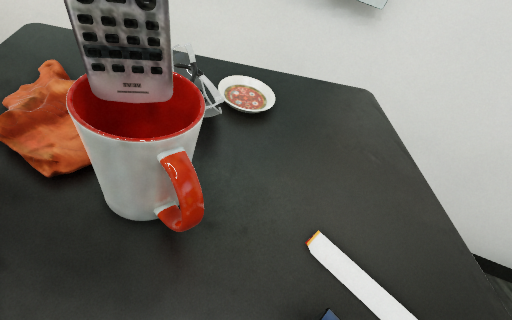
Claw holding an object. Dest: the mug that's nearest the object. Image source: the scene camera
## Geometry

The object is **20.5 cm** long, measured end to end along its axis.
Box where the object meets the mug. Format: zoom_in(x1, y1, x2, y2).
zoom_in(0, 0, 240, 240)
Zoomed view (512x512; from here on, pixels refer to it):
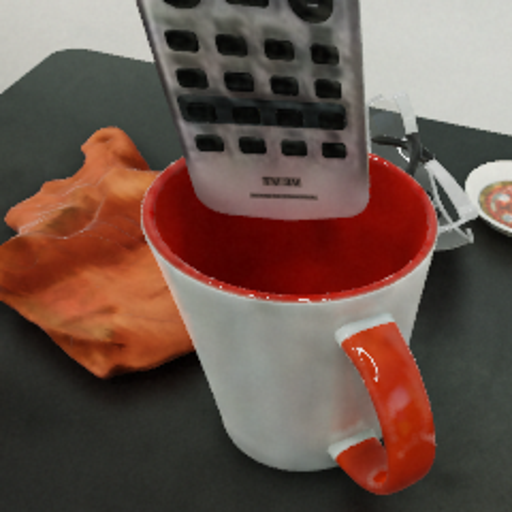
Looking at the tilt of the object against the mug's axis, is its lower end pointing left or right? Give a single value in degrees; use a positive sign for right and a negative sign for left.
4
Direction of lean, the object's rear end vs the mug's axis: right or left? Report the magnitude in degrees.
Left, 4 degrees
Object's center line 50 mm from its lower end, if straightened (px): (280, 45)
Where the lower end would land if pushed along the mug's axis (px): (293, 223)
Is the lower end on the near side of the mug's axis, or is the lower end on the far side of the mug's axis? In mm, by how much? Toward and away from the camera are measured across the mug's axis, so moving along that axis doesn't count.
Near side, 9.1 mm
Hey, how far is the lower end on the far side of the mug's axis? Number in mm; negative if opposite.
-9.1
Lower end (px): (292, 208)
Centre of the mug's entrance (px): (301, 206)
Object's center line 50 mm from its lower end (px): (263, 43)
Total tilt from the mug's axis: 4 degrees
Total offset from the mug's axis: 9.5 mm
